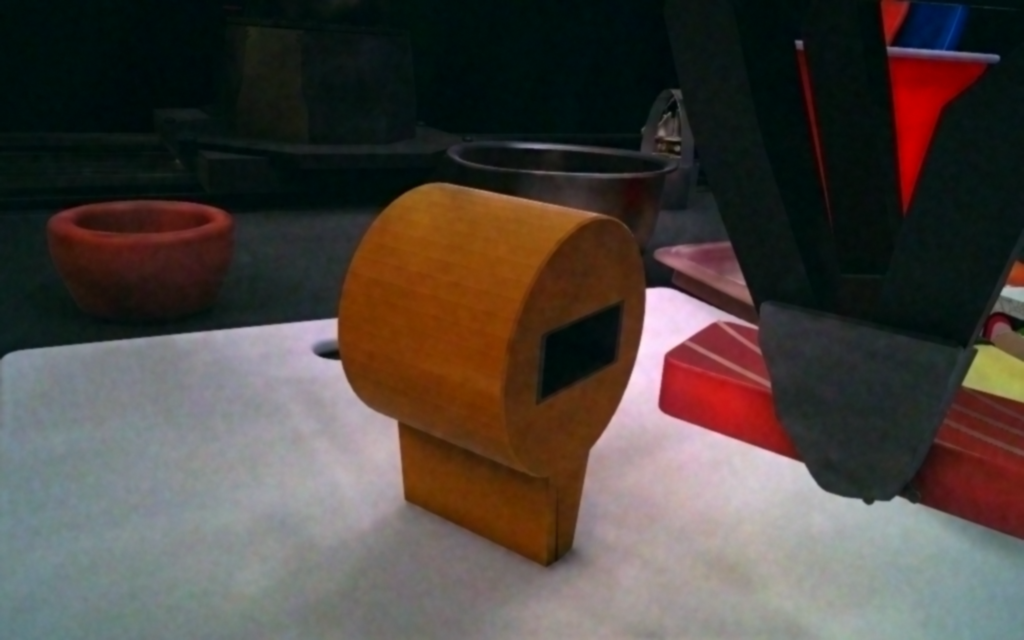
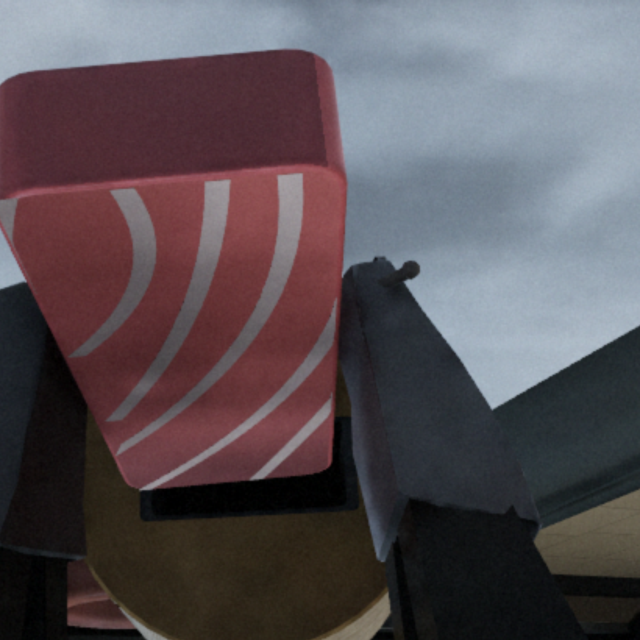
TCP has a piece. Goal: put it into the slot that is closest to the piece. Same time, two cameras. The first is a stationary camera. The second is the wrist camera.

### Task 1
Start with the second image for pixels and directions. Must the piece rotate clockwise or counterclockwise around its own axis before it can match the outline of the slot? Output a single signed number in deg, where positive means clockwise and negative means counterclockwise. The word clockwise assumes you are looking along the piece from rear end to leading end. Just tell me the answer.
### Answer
2.6
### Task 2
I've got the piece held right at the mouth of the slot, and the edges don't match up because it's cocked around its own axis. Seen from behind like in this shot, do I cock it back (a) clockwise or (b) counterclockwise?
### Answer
a
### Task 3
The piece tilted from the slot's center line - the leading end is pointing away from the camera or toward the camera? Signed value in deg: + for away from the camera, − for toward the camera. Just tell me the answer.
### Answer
-1.0
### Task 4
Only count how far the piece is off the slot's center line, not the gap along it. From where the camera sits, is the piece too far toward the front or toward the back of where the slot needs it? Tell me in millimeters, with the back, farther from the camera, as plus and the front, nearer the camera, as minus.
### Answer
-2.8 mm
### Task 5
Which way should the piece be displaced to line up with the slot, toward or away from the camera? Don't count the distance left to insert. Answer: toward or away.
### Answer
away
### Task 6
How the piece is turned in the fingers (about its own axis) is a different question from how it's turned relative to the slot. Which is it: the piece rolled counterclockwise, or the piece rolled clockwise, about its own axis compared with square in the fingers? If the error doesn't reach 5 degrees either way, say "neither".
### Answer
neither
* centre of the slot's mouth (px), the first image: [582, 349]
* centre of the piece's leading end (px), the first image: [685, 361]
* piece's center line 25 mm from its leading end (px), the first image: [816, 402]
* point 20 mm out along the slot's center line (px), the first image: [672, 376]
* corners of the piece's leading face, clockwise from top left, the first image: [659, 355], [716, 318], [708, 366], [652, 408]
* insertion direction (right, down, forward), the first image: [-0.81, -0.24, 0.54]
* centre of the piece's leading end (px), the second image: [227, 444]
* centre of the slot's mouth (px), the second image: [247, 468]
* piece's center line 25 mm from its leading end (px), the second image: [213, 373]
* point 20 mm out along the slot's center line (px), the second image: [240, 425]
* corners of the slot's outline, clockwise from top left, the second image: [151, 431], [341, 421], [347, 505], [151, 515]
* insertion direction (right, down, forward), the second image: [0.02, 0.36, 0.93]
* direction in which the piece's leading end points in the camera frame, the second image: [0.02, 0.37, 0.93]
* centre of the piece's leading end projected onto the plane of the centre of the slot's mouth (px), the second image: [237, 488]
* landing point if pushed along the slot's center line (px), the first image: [588, 333]
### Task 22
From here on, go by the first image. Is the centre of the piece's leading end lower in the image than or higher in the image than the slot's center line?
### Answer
higher
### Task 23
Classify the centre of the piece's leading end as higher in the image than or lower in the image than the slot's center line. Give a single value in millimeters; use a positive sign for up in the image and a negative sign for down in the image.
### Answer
3.5
